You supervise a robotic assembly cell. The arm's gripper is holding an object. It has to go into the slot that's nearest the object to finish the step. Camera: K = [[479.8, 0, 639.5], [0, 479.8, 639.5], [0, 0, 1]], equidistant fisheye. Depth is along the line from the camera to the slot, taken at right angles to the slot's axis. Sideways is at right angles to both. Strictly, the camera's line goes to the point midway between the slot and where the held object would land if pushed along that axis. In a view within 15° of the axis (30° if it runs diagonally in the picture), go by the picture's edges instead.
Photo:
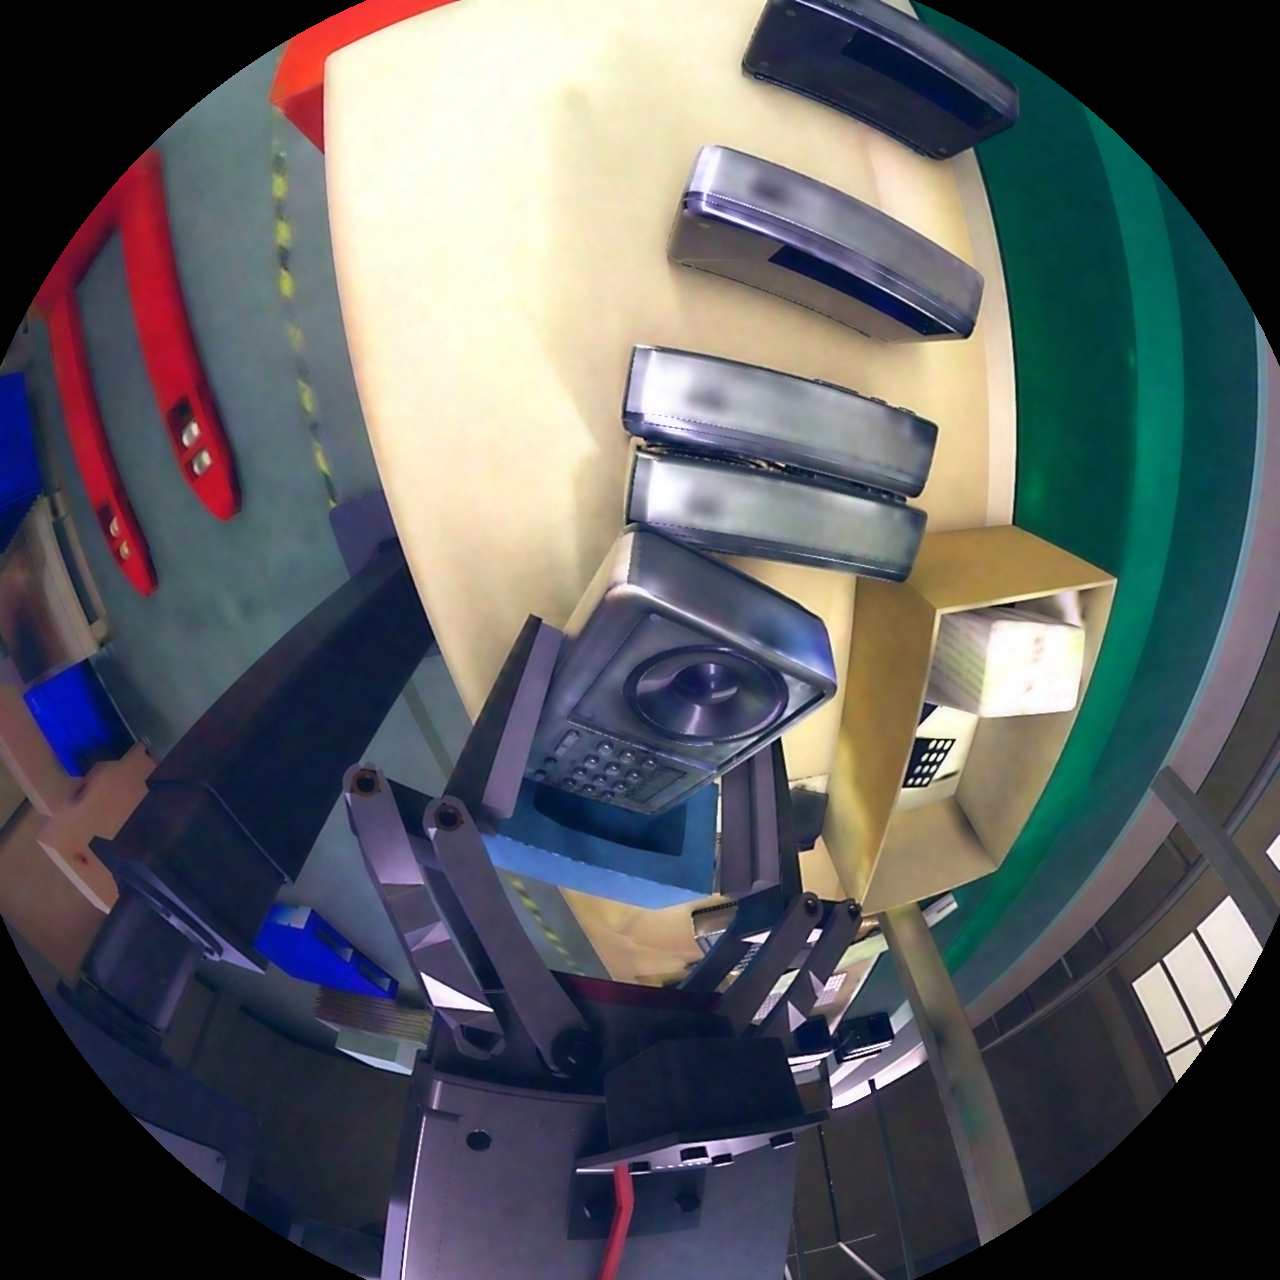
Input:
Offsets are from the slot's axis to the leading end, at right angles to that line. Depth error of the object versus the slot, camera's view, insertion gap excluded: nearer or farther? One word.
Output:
nearer
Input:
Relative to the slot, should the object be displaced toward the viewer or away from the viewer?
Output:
Away from the viewer
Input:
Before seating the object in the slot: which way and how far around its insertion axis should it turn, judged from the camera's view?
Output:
clockwise 2°
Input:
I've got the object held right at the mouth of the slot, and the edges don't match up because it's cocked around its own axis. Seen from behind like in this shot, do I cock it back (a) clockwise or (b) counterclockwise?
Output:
a
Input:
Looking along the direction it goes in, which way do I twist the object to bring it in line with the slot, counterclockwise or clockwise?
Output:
Twist it 2° clockwise.
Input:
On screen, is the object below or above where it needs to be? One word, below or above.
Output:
above
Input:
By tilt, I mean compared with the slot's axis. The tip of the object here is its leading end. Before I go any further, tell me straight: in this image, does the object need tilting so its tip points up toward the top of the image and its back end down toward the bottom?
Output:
Yes
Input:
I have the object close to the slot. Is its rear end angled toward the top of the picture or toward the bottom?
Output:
Top
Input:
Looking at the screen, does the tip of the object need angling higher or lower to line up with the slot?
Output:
Higher
